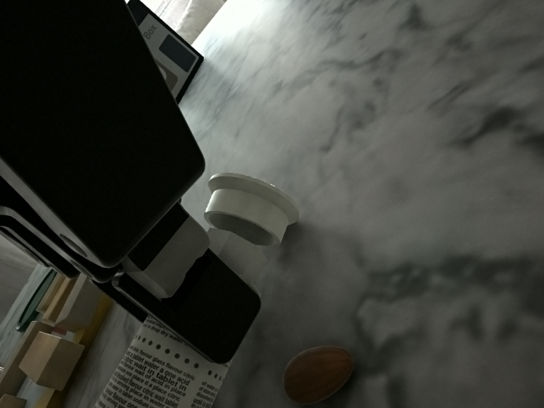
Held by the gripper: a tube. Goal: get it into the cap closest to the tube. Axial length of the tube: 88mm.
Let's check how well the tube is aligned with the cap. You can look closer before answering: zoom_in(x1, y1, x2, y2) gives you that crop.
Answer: zoom_in(50, 98, 360, 408)
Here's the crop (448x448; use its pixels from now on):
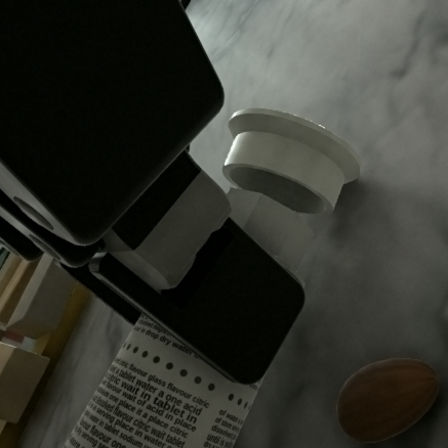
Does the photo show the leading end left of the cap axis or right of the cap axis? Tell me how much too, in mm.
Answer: Right, 0.1 mm
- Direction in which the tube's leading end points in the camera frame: [0.40, -0.80, 0.46]
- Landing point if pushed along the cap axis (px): [277, 191]
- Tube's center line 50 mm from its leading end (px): [155, 432]
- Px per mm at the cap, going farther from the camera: 1.2
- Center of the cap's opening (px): [277, 191]
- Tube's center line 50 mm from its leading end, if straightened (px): [179, 439]
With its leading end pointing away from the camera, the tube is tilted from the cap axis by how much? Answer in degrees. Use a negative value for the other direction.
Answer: +5
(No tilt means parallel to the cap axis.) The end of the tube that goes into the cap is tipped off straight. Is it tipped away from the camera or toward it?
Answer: away
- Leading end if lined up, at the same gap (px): [268, 215]
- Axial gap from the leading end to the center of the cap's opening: 6.3 mm
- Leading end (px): [268, 214]
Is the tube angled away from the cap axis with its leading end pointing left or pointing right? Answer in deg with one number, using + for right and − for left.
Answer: +6
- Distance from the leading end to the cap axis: 0.4 mm
